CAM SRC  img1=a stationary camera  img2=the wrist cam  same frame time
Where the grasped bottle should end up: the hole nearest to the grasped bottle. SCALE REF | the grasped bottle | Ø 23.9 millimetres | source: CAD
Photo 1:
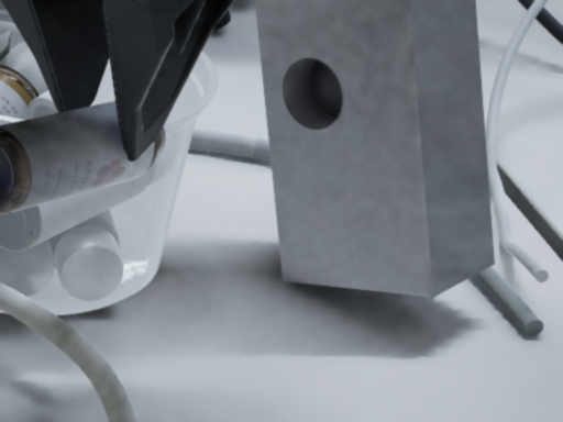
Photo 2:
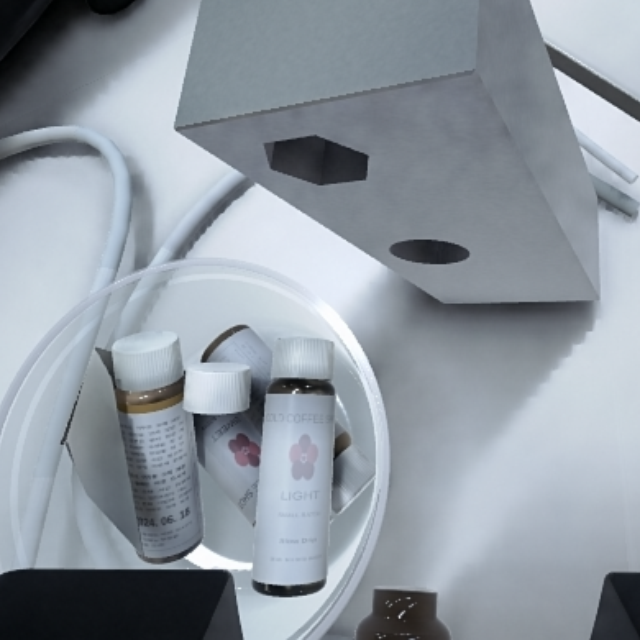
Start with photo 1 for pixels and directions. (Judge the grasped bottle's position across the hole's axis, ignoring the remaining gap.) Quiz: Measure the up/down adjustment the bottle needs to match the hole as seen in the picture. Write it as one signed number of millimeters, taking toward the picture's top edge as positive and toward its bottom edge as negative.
-5.1 mm

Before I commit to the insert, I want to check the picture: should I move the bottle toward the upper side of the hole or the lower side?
Move it toward the lower side in the picture.

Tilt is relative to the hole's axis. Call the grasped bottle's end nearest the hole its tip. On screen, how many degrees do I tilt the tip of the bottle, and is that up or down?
3°, up

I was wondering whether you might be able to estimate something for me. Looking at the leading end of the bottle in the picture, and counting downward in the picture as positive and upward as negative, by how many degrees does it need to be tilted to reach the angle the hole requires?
-3°

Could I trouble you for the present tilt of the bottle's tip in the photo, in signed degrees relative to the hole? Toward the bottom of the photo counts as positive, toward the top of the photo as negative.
+3°

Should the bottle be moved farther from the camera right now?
Yes

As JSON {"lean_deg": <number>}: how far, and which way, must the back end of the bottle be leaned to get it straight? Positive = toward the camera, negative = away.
{"lean_deg": -4}
